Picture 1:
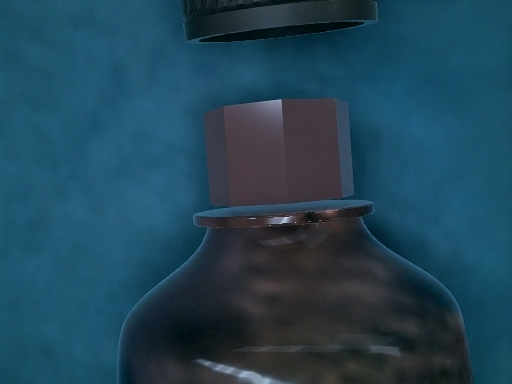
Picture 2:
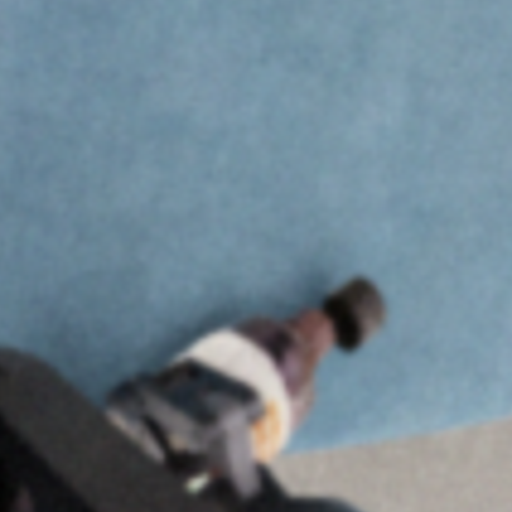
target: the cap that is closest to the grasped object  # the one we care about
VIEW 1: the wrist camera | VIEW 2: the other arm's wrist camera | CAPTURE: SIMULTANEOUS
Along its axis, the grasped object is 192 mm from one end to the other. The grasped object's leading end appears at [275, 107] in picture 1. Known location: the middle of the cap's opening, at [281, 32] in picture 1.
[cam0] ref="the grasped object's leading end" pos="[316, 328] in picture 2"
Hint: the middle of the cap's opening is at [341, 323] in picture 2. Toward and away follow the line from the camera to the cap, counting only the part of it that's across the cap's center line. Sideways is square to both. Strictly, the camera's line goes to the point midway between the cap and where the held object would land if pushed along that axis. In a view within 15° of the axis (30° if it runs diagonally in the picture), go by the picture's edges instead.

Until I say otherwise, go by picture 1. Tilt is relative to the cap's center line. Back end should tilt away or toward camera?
away

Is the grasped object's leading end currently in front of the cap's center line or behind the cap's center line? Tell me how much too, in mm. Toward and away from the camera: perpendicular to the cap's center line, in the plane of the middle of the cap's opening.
Unclear from this view: probably between 2.0 mm in front and 9.0 mm behind. I'd look again from closer, or from another side.

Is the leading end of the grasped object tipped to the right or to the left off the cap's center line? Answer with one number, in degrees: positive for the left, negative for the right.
-1

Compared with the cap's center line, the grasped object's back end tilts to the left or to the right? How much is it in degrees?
Left, 1°
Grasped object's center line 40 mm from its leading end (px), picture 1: [292, 333]
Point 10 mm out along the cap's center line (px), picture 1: [286, 95]
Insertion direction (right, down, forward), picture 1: [-0.10, -0.97, -0.20]
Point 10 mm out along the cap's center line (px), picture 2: [327, 334]
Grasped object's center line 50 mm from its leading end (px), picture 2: [251, 386]
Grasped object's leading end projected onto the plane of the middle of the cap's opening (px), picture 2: [333, 315]
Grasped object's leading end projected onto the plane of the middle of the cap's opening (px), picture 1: [268, 35]
